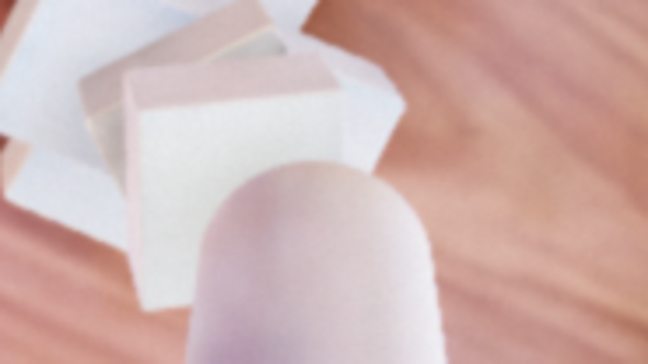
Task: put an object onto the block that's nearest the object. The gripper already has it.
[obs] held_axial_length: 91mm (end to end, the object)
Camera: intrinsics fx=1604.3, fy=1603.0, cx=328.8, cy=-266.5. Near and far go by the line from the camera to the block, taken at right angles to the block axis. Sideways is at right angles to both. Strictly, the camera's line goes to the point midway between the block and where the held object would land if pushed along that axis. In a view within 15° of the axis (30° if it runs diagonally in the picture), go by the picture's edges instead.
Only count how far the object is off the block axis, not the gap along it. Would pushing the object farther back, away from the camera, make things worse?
Yes

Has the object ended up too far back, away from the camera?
Yes

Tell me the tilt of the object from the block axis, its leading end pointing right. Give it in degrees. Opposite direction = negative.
14.0

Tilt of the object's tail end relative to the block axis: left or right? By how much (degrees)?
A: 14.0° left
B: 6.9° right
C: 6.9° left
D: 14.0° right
A

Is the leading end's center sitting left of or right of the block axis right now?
right

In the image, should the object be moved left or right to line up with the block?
Left

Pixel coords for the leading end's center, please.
(315,265)

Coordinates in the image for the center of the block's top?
(244,200)

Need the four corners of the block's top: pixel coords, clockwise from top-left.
(136,110), (348,88), (346,286), (140,313)

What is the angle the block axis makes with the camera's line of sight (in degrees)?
29.6°

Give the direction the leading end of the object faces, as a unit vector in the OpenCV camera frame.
[0.00, -0.21, 0.98]

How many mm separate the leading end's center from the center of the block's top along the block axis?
15.3 mm

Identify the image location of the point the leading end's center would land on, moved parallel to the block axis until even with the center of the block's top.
(288,209)

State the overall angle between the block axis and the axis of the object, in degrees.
14.9°
